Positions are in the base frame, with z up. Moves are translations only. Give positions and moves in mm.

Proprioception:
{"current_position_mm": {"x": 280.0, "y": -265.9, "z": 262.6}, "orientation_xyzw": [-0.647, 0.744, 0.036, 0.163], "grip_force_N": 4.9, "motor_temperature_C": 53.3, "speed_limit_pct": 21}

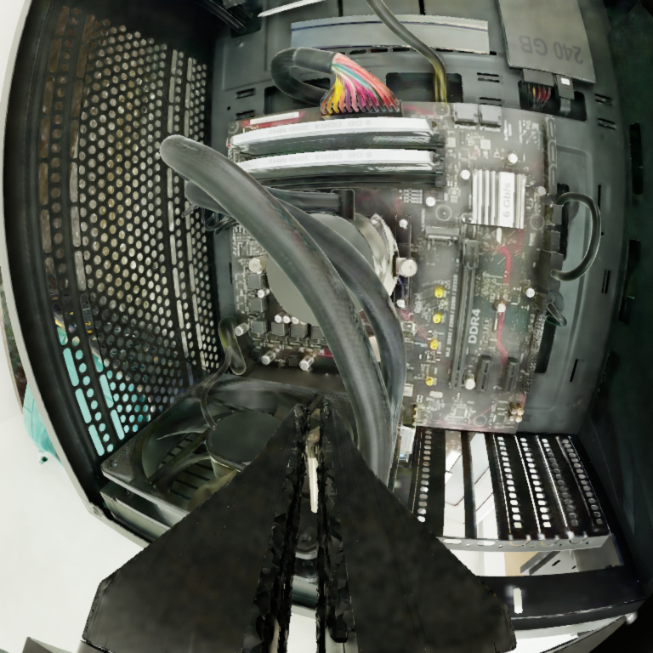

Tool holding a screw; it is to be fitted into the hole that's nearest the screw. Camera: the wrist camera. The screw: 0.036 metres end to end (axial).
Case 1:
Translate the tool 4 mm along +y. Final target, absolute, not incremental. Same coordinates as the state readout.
{"x": 280.0, "y": -261.9, "z": 262.6}
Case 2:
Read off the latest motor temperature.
53.3 C
